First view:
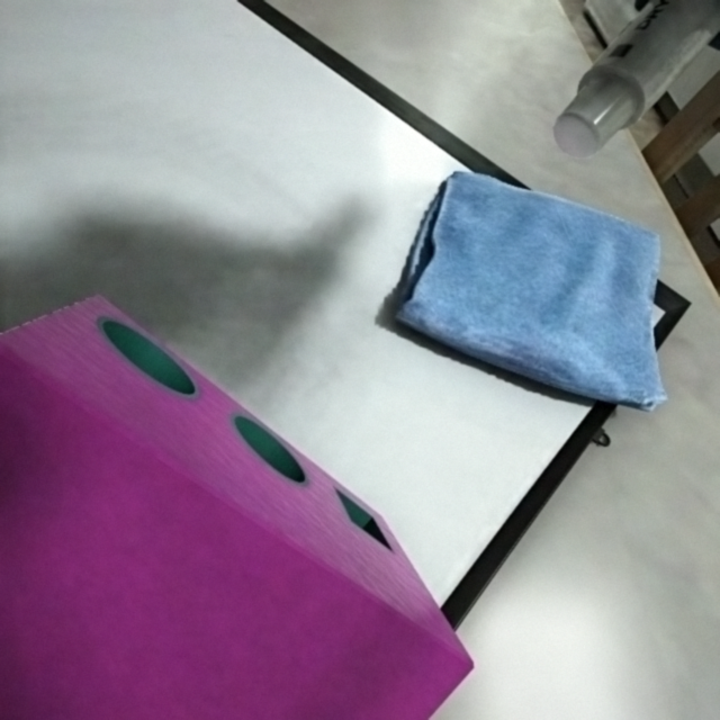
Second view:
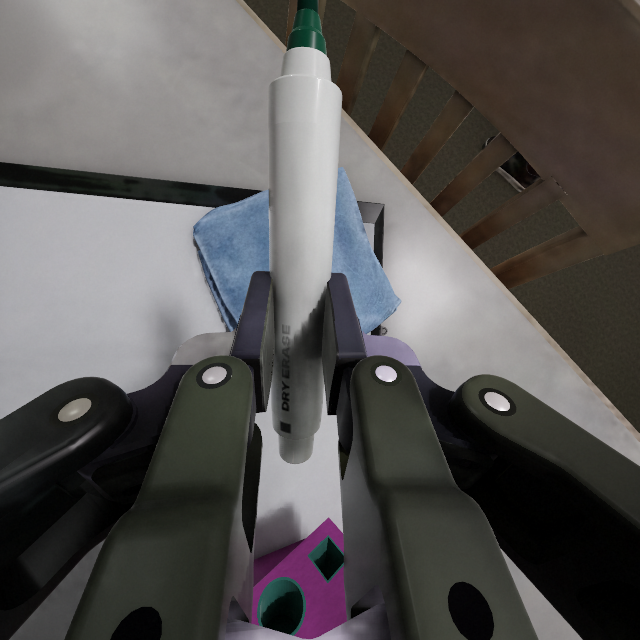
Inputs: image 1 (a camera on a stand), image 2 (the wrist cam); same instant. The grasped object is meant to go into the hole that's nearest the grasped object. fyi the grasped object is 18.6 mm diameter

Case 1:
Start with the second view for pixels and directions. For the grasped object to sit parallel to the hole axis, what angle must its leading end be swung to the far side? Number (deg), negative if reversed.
1

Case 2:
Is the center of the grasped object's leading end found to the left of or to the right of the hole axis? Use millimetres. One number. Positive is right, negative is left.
2.7

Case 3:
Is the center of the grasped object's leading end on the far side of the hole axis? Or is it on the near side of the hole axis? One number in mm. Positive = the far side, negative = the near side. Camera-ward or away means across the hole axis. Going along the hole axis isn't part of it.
-0.6

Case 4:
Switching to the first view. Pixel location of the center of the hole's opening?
[270, 448]

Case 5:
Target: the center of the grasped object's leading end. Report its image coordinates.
[573, 138]

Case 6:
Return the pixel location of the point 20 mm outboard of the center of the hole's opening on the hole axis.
[327, 388]

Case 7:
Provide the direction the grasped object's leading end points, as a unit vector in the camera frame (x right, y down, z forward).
[-0.67, 0.74, -0.07]

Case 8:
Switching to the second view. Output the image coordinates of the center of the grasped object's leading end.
[295, 451]

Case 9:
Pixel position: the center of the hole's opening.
[281, 606]

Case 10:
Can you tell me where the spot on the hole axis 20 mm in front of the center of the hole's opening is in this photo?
[282, 584]

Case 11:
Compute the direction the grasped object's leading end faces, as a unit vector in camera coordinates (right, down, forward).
[-0.05, 0.94, 0.33]

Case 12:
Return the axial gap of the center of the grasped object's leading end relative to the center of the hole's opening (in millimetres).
107.7

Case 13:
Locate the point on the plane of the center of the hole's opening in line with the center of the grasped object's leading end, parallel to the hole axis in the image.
[286, 607]

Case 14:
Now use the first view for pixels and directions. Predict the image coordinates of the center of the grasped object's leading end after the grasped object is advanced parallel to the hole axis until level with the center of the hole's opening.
[277, 456]

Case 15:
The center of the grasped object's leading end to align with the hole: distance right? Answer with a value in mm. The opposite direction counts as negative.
-2.4

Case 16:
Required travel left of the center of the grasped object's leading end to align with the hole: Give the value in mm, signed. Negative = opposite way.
2.4
